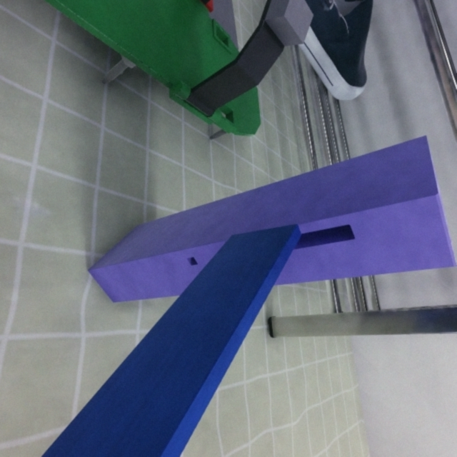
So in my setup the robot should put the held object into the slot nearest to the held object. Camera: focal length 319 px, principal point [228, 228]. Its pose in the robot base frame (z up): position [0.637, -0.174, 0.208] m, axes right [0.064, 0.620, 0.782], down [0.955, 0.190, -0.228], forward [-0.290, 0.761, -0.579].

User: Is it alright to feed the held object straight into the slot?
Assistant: Not yet. Tilt the held object's back end 4 deg to the right, pivoting on its leading end. Move the held object 16.0 mm to the right and 7.2 mm further from the camera. Then push it straight in.
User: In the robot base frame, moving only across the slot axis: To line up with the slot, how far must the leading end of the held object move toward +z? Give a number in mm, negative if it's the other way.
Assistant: 6.7
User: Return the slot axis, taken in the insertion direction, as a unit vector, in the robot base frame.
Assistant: [-0.71, 0.70, 0.00]
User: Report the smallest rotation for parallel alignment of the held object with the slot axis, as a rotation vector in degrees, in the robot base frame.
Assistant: [-1, -1, 4]
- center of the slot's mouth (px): [315, 238]
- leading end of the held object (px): [264, 234]
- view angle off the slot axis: 37 deg
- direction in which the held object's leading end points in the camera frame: [0.45, -0.50, 0.74]
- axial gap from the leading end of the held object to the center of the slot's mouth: 18.0 mm
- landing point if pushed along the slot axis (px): [280, 206]
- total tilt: 5 deg
